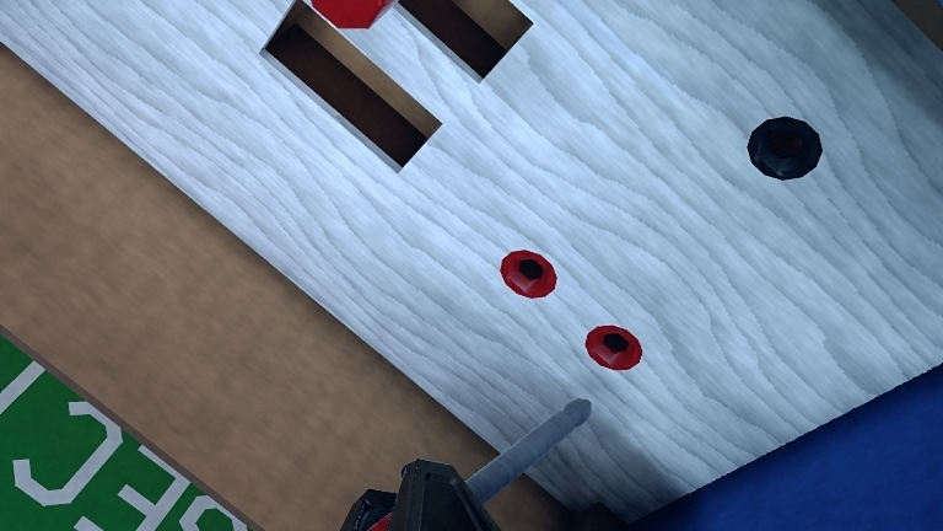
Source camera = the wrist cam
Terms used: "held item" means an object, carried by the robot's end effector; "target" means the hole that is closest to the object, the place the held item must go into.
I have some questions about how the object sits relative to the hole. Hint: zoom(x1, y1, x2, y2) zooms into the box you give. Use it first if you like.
zoom(340, 221, 650, 531)
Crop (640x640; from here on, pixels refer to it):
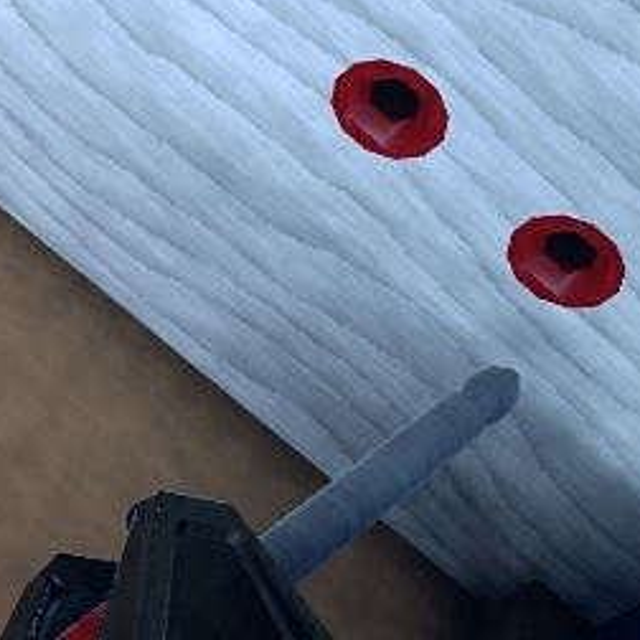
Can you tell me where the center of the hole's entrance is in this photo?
(566, 262)
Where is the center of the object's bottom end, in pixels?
(512, 376)
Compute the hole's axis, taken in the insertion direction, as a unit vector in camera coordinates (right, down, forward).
[0.34, -0.57, 0.75]
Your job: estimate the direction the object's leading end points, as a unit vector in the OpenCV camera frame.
[0.57, -0.27, 0.77]
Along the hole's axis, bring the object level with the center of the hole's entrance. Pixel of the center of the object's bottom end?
(559, 253)
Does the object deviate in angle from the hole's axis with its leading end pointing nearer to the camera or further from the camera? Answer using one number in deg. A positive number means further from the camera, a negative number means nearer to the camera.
12
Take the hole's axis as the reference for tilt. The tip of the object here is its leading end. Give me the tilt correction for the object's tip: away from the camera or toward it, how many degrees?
Toward the camera, 12°
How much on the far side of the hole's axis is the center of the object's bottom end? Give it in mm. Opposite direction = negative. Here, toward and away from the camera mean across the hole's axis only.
-0.7
